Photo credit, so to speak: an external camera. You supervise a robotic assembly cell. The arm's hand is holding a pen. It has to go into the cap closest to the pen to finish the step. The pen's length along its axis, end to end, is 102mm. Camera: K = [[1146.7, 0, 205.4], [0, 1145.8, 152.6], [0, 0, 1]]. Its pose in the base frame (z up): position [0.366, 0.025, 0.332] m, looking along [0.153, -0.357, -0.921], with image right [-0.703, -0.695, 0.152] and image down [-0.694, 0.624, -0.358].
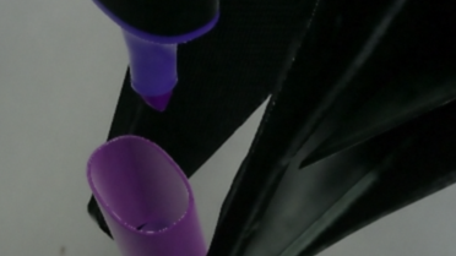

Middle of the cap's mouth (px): [138, 183]
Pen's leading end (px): [155, 109]
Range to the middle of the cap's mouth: 22.0 cm
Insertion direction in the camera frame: [0.18, 0.63, 0.76]
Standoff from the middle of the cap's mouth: 20 mm
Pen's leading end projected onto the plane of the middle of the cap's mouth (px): [177, 177]
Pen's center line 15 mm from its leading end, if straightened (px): [136, 50]
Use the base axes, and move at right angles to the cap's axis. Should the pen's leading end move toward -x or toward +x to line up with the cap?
+x
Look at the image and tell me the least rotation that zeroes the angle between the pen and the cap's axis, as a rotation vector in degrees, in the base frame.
[-8, 4, 4]
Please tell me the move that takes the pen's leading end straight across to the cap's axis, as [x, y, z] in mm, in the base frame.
[4.7, 5.5, -2.3]
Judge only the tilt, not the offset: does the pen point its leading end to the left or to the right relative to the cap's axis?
Left
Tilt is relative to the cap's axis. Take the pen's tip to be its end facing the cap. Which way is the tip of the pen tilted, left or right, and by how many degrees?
Left, 10 degrees
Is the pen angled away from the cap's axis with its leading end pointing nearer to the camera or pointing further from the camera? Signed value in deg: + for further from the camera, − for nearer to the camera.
-1
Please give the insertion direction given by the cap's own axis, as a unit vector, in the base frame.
[-0.45, 0.00, -0.90]
